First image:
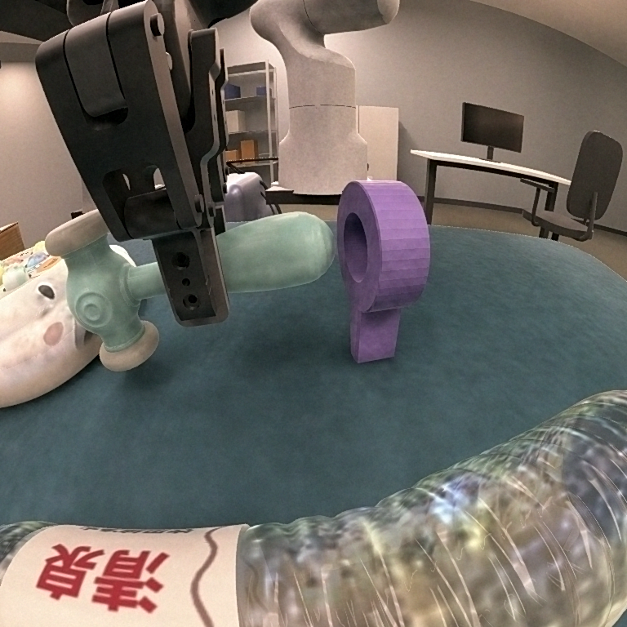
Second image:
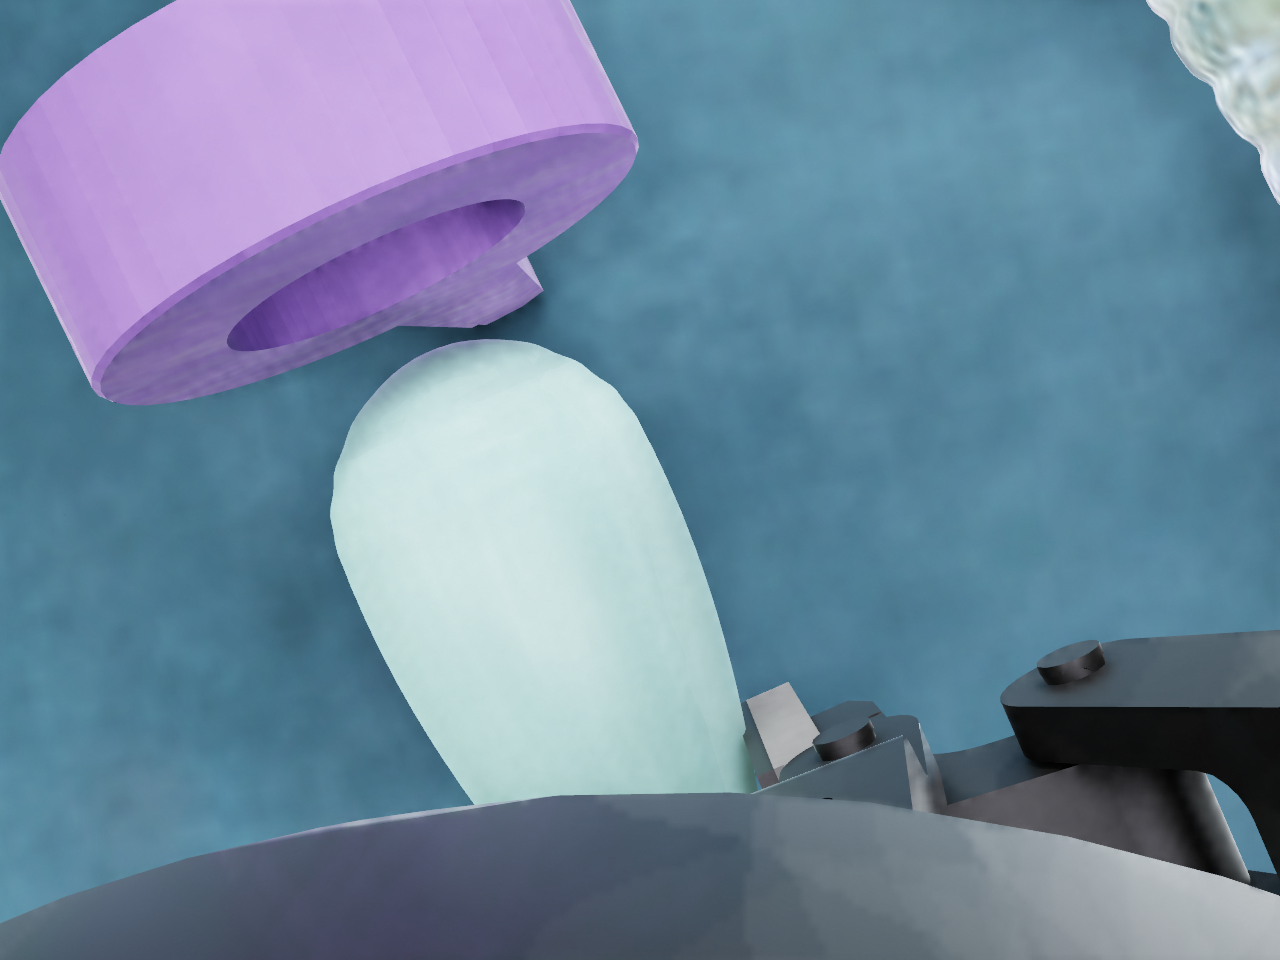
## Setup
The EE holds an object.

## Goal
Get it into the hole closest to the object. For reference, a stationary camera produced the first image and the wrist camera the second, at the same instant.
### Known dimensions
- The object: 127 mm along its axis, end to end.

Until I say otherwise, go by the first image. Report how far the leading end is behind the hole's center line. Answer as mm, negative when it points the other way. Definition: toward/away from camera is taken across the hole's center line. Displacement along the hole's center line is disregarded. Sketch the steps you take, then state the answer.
The first image: leading end at [334, 241], hole at [354, 247]
The second image: leading end at [427, 352], hole at [379, 277]
Let g be the gap along the axis, d the offset away from the first image's camera, and s the offset downward in the first image
s ≈ -3.3 mm
In the first image it looks 8.1 mm out along the axis: 0.95 g + 0.31 d = 8.1
In the second image it looks 1.0 mm across the axis (right is positive): -0.88 d + 0.48 s = 1.0
Solving: g = 9.5 mm, d = -2.9 mm
So: -2.9
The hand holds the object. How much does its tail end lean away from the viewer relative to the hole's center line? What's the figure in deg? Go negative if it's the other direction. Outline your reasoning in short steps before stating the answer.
If it were straight, the object would be seen about 75° from end-on
It's seen about 79° from end-on
Its tail end leans 79 - 75 = 4° away from the viewer, so its leading end points toward the viewer
So: 4
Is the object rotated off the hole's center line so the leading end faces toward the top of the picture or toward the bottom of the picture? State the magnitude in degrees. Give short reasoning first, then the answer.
Leading end at [334, 241]
50 mm back along its center line: [218, 263]
If it were straight, that would be at [215, 254]
The difference has a component of 10.0 px toward the bottom of the picture
At about 2.41 px/mm, that's 10.0 / 2.41 = 4.1 mm
Its tail end leans asin(4.1 / 50) = 5° that way, so its leading end points toward the top of the picture
So: 5° up
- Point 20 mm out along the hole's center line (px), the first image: [309, 251]
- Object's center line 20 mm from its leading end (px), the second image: [514, 538]
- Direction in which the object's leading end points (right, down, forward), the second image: [-0.41, -0.91, -0.09]
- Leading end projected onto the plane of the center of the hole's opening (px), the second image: [384, 264]
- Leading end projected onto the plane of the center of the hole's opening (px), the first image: [355, 239]
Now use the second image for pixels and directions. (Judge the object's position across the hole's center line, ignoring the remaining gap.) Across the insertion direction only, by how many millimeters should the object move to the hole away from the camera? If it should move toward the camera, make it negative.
+4.3 mm
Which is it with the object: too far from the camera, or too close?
Too close to the camera, 4.3 mm.
